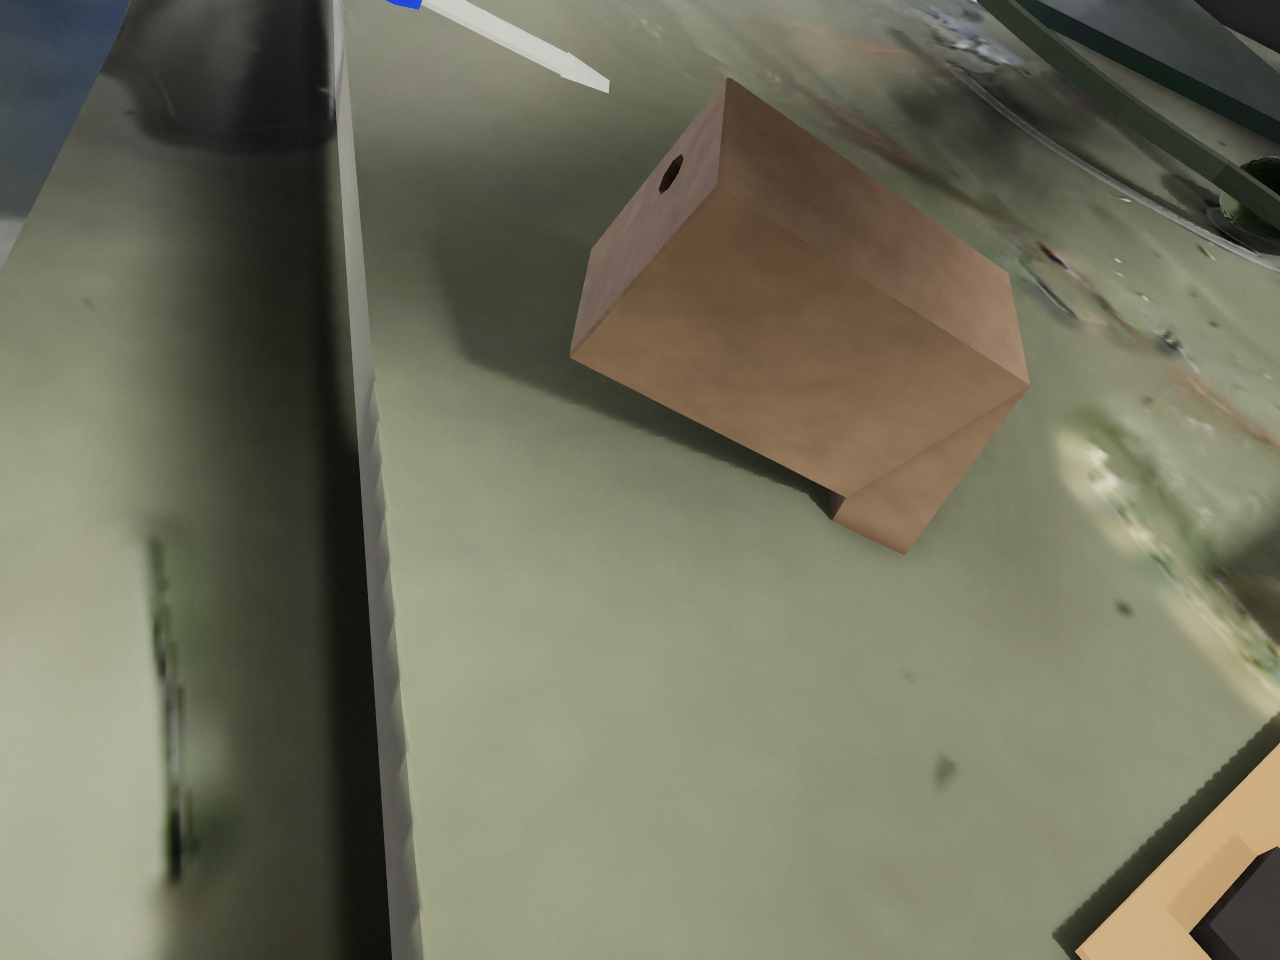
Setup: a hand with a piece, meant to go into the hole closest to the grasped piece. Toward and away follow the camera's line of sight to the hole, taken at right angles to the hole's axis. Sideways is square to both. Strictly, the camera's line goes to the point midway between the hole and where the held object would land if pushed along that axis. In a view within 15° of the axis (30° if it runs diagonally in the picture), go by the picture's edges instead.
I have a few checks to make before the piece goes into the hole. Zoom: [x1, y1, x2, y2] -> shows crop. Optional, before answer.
[370, 0, 810, 440]
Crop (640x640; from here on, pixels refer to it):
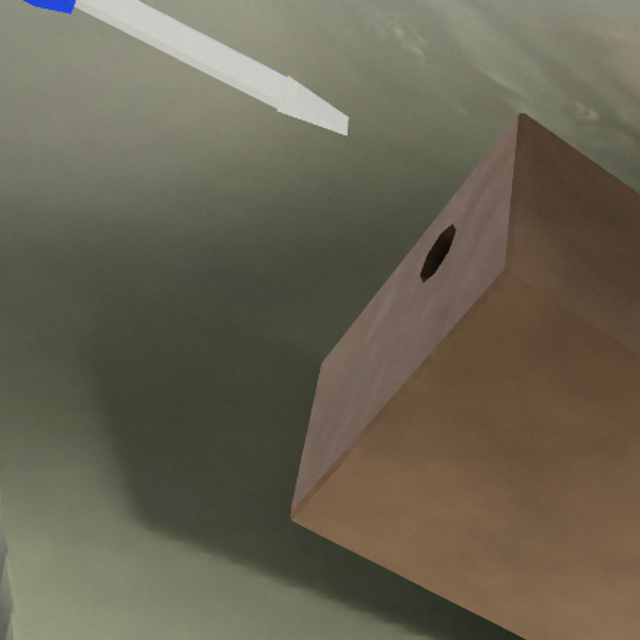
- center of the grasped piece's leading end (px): (347, 126)
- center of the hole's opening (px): (437, 253)
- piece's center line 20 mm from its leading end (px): (153, 27)
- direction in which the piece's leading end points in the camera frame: [0.88, 0.28, 0.40]
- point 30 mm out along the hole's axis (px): (183, 93)
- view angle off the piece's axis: 77°
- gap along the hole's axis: 15 mm
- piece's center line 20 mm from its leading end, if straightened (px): (162, 4)
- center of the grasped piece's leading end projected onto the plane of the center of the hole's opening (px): (475, 210)
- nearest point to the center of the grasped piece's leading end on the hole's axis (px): (313, 175)

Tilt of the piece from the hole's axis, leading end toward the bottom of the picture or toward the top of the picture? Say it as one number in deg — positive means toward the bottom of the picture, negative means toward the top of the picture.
-6

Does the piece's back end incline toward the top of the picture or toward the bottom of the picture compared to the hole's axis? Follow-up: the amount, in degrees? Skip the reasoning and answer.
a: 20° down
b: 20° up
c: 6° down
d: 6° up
c

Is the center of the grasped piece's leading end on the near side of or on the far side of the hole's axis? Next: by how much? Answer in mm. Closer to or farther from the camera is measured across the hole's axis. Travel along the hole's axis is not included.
near side, 4 mm

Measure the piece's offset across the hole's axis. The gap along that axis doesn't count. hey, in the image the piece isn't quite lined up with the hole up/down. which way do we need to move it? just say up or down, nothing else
down

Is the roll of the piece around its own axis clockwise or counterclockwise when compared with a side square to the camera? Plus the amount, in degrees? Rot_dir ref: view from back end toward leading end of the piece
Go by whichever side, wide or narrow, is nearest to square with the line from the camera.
clockwise, 31°
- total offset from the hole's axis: 7 mm
